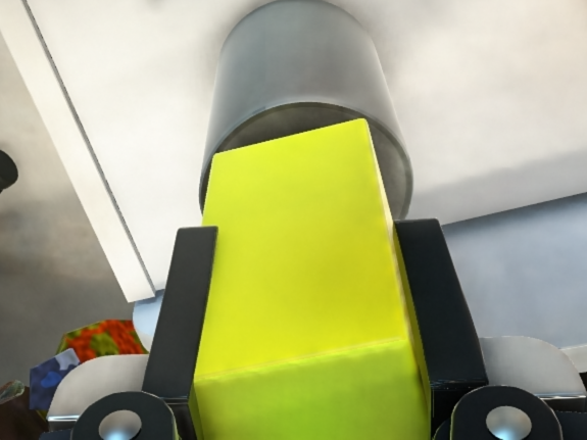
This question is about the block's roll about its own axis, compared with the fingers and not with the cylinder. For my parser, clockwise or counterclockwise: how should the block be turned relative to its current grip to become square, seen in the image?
clockwise
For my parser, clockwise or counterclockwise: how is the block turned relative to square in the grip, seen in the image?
counterclockwise
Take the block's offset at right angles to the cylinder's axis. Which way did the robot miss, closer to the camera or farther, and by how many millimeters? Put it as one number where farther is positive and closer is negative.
-3.6 mm
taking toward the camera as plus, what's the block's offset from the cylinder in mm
+3.6 mm
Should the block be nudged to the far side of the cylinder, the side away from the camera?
Yes
